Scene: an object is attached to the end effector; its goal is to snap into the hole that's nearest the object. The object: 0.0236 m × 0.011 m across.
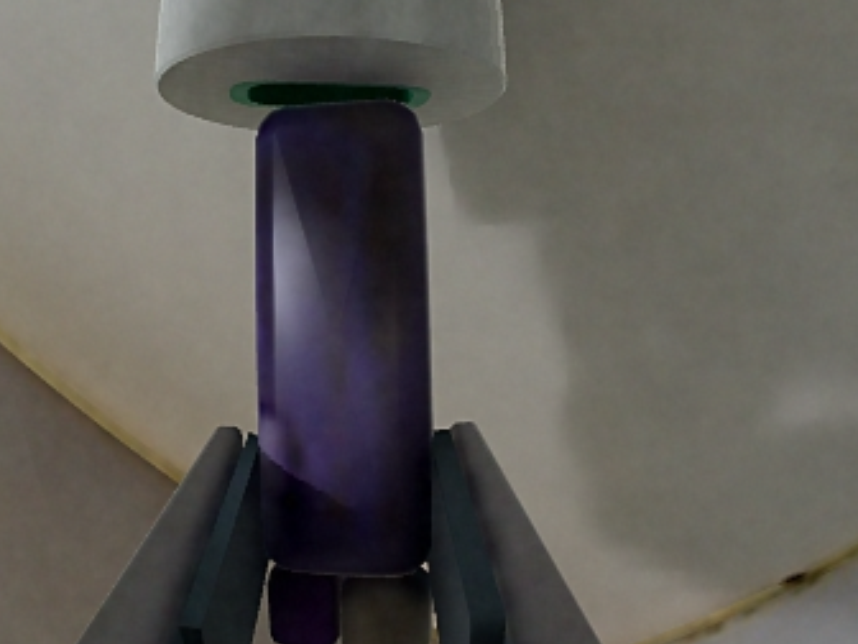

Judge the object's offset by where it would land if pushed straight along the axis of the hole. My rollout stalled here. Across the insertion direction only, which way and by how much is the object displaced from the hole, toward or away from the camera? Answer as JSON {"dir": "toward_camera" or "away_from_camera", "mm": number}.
{"dir": "toward_camera", "mm": 4}

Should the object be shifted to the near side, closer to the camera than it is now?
No

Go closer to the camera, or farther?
Farther.

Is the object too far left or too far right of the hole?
right

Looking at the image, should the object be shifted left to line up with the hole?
Yes
